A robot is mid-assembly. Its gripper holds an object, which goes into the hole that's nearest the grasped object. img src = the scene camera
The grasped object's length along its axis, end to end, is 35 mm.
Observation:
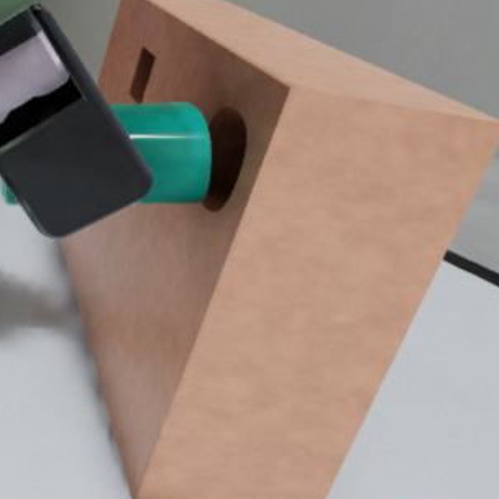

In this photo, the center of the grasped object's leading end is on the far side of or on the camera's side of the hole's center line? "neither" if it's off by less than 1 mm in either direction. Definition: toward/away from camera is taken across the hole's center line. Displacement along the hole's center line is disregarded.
Far side
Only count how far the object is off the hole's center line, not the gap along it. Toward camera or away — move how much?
1.9 mm toward the camera.
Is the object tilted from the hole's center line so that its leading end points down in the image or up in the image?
Up
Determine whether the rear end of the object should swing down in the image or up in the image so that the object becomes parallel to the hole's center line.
Up
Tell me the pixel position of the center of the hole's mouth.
(219, 158)
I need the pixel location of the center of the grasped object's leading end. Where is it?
(192, 152)
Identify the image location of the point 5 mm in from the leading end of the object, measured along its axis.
(163, 152)
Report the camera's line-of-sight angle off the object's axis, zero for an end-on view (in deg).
71.5
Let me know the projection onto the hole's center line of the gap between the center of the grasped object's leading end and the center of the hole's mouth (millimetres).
3.9
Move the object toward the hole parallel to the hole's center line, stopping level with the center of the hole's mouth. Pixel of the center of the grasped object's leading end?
(215, 156)
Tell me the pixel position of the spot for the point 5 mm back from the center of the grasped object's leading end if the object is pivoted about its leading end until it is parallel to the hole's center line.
(164, 146)
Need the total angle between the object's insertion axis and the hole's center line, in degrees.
13.4
